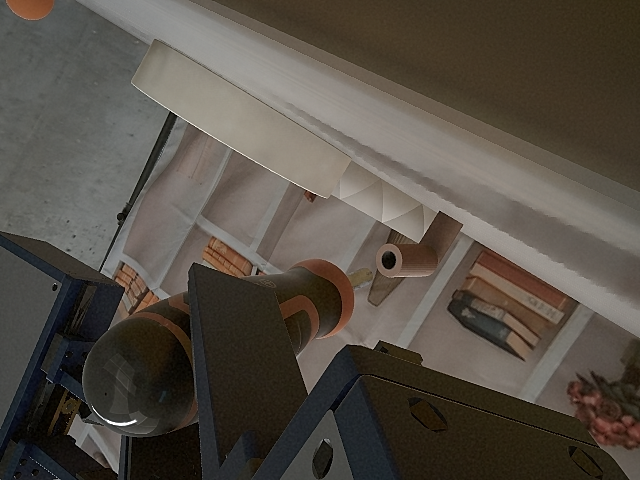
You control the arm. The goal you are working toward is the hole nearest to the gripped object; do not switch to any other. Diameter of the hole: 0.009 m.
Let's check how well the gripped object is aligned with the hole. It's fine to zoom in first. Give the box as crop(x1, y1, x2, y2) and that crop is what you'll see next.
crop(280, 210, 400, 330)
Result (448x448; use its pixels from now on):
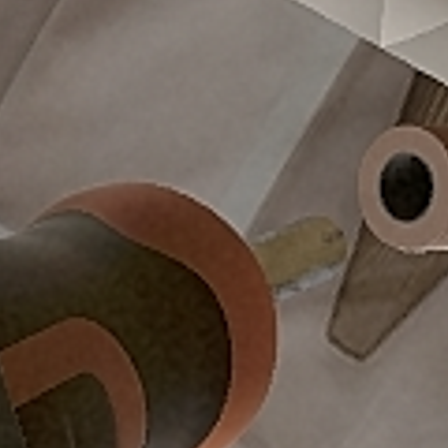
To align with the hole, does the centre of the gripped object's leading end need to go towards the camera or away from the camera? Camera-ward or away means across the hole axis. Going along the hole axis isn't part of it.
away
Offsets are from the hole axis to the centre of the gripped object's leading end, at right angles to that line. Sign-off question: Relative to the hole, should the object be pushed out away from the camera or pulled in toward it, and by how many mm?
Out away from the camera, 2.3 mm
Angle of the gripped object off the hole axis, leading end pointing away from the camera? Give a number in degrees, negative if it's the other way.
18
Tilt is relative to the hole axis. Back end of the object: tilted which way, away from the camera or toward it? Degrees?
Toward the camera, 18°
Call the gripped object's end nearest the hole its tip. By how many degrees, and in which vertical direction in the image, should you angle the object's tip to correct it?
9° down
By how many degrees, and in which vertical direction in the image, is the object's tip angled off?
9° up
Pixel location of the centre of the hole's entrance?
(406, 187)
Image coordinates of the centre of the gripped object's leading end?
(317, 247)
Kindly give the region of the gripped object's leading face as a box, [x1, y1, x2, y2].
[287, 215, 347, 279]
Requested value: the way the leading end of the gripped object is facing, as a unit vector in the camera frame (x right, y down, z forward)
[0.44, -0.12, 0.89]
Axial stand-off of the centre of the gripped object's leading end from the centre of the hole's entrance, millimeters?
21.4 mm
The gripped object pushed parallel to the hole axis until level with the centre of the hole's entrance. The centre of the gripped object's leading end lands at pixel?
(420, 244)
